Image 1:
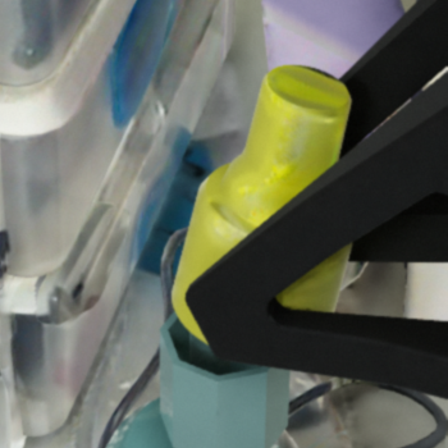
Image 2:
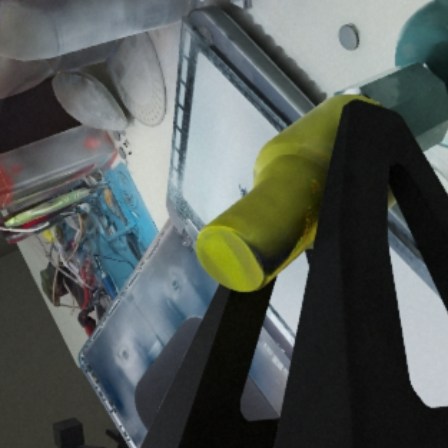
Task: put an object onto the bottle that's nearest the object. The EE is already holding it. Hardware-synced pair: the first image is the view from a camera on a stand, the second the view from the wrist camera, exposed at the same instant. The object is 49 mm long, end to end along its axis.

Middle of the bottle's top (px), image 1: (225, 334)
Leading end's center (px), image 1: (249, 315)
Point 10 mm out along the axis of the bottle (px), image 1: (225, 294)
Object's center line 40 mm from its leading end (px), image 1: (298, 130)
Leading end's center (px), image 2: (363, 147)
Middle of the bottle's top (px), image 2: (359, 132)
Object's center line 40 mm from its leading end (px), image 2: (259, 236)
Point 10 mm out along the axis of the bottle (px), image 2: (330, 146)
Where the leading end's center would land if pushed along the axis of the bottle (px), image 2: (373, 142)
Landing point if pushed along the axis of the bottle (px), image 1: (249, 328)

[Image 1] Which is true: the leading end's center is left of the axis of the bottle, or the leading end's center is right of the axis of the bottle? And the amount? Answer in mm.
Right, 4.3 mm

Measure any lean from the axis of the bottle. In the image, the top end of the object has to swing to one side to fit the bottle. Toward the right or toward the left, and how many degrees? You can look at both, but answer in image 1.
Toward the left, 11°

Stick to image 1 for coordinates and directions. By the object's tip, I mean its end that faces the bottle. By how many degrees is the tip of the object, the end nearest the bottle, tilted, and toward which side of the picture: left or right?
11° to the left

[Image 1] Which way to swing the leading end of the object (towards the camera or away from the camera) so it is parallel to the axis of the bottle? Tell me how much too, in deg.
Away, 8 degrees

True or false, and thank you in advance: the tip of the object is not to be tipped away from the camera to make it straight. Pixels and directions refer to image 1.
False

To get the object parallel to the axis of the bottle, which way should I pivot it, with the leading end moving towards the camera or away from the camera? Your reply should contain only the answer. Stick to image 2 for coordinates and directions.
Towards

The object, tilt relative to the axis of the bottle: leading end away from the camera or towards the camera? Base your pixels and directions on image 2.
Away
